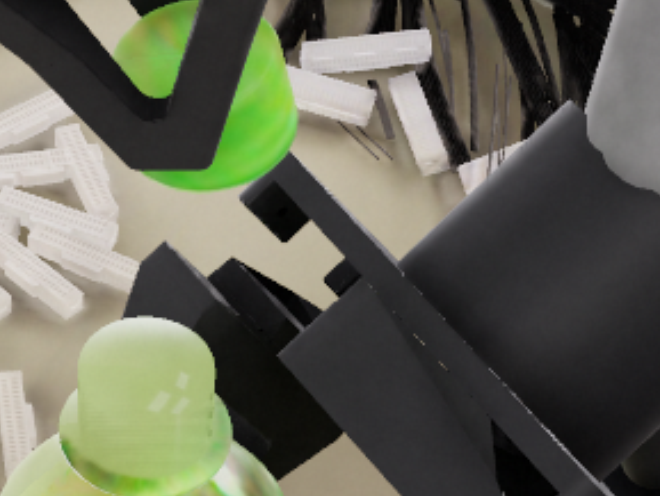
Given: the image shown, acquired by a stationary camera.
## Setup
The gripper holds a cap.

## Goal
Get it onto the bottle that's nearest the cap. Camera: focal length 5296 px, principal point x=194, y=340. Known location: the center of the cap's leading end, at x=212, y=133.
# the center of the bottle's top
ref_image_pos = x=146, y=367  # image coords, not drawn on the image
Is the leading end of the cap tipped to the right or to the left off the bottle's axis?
right

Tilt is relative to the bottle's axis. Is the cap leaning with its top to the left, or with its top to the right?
Top to the left

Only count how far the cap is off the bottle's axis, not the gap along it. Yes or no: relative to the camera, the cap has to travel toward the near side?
Yes

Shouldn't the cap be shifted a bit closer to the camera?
Yes

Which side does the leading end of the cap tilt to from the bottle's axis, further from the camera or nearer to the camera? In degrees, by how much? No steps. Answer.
2 degrees nearer

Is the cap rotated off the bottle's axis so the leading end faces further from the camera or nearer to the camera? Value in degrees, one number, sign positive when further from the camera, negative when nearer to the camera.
-2
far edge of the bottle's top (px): x=149, y=316
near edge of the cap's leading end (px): x=209, y=194
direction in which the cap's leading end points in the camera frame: [0.16, 0.69, 0.70]
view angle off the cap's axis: 47 degrees
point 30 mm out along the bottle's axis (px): x=151, y=250
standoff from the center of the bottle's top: 44.4 mm
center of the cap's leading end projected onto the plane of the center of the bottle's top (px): x=203, y=309
